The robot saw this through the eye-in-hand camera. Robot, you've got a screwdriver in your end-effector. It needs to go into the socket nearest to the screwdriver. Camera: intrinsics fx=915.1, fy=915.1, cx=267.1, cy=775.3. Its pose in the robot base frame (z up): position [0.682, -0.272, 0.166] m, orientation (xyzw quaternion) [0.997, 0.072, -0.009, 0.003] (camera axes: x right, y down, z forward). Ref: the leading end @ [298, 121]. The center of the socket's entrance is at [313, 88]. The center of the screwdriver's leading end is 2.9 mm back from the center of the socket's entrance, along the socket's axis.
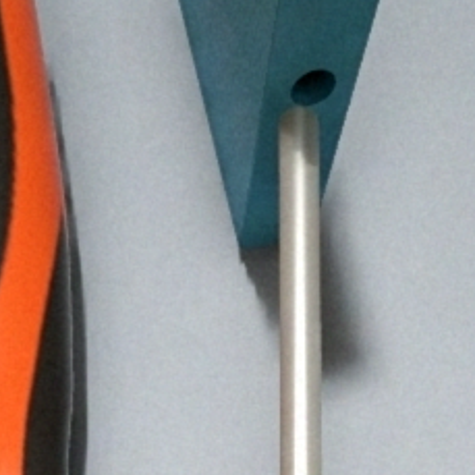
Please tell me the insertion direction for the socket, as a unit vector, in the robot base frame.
[-0.37, 0.93, 0.00]
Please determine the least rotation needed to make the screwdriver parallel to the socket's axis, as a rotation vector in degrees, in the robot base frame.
[8, 3, 13]
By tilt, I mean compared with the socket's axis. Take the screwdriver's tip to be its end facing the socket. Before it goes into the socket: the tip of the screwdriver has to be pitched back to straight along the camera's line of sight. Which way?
Toward the lens
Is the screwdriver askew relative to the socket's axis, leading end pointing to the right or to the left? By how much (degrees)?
Right, 11 degrees
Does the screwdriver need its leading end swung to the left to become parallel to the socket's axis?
Yes
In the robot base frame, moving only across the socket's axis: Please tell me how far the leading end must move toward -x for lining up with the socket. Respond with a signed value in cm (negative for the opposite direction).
-0.3
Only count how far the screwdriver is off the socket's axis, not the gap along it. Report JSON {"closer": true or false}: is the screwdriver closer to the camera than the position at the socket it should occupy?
{"closer": false}
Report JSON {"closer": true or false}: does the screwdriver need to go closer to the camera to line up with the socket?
{"closer": true}
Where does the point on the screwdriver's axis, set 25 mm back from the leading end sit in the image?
[299, 281]
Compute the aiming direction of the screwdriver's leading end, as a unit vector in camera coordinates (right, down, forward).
[0.00, -0.99, 0.15]
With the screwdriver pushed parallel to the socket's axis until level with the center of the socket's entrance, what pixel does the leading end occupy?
[293, 101]
